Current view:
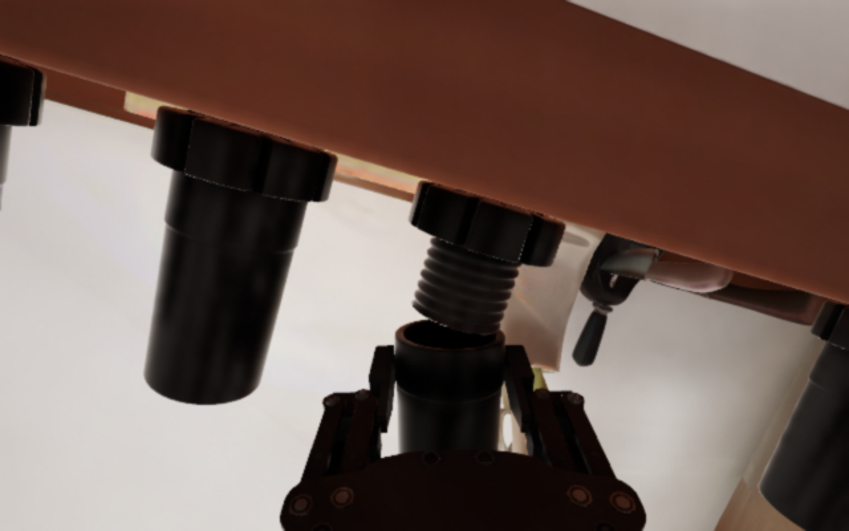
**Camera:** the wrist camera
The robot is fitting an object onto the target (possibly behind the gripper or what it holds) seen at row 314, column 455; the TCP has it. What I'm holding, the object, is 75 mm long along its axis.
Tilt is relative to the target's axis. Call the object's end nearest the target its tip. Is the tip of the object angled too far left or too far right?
Too far left
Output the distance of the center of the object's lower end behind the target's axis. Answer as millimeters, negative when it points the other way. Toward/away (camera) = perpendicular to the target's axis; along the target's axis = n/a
-0.1
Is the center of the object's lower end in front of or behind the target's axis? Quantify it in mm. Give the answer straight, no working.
In front, 0.1 mm
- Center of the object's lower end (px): (449, 332)
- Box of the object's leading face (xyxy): [394, 317, 505, 351]
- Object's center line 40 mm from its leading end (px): (448, 427)
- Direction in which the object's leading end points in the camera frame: [0.01, -0.99, -0.16]
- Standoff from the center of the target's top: 7.6 mm
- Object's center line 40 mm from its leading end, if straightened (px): (421, 421)
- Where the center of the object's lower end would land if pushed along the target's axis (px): (455, 314)
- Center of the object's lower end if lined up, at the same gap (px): (449, 332)
